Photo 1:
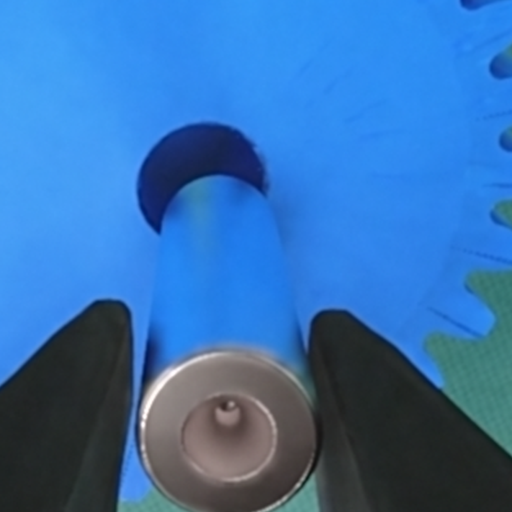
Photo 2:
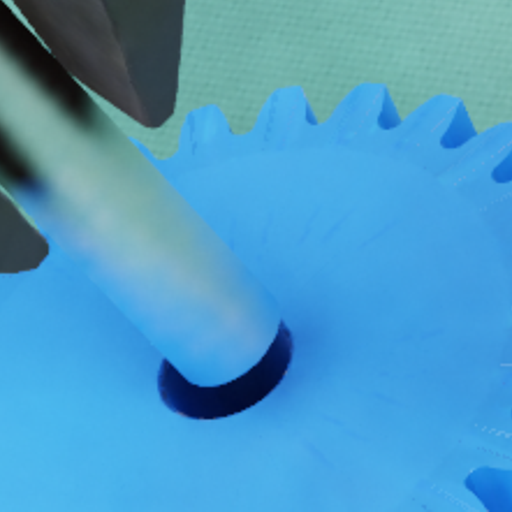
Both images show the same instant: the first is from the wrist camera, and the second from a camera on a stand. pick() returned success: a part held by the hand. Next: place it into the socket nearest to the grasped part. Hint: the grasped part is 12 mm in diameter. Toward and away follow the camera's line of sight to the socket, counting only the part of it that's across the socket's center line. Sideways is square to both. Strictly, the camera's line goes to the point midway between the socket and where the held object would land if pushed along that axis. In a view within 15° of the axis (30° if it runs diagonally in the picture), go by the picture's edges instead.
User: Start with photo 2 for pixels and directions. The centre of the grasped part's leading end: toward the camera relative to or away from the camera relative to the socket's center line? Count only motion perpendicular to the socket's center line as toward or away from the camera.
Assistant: Toward
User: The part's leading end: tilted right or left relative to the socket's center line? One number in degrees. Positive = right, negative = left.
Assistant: +13
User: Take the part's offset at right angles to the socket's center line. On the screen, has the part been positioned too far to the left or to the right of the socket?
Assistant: It has been positioned too far to the right.
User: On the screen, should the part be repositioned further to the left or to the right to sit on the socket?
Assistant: It should be repositioned further to the left.
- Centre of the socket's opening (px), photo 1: [203, 185]
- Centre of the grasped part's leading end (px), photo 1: [218, 230]
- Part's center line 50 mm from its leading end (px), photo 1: [228, 437]
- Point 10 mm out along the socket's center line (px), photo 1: [221, 222]
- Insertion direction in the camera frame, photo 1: [-0.16, -0.31, 0.94]
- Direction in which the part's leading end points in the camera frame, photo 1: [0.03, -0.17, 0.99]
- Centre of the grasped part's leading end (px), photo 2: [232, 340]
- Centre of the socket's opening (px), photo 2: [225, 364]
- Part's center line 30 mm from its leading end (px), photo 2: [60, 156]
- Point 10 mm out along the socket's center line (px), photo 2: [191, 298]
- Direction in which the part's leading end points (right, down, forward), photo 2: [0.52, 0.63, 0.57]
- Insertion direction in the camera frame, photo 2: [0.31, 0.71, 0.63]
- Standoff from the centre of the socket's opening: 4.9 mm
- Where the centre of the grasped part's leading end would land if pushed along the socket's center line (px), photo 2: [249, 372]
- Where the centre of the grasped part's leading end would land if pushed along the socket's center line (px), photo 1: [210, 212]
